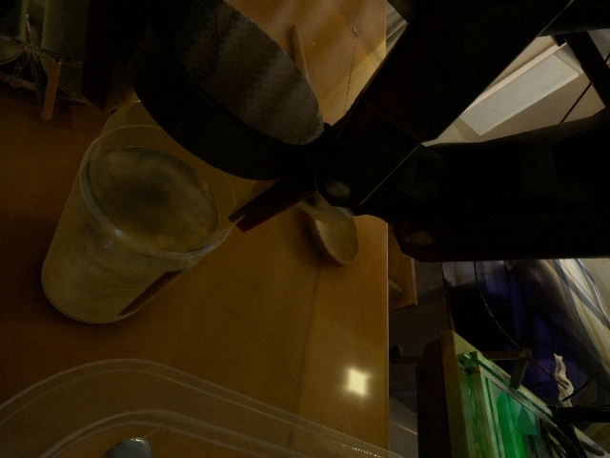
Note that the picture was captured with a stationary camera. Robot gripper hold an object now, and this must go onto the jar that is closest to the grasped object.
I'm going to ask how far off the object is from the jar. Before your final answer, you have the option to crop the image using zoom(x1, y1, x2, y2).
zoom(30, 0, 360, 330)
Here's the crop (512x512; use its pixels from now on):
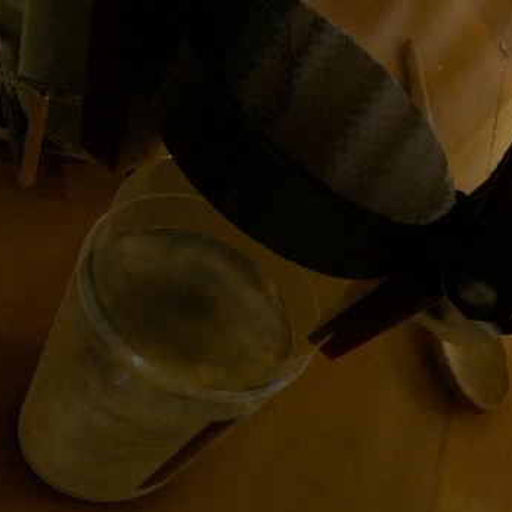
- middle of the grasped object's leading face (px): (302, 163)
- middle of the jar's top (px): (246, 253)
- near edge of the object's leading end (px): (246, 237)
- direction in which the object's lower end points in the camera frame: [-0.65, 0.47, 0.59]
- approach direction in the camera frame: [-0.64, 0.42, 0.64]
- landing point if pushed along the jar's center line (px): (261, 220)
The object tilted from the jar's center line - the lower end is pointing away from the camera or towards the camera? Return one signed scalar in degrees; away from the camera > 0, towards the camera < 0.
-4
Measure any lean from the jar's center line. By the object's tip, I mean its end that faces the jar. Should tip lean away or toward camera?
away
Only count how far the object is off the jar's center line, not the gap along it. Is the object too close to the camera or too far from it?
Too far
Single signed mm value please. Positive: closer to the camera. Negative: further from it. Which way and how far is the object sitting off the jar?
-8.7
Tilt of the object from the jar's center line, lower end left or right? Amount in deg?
0°
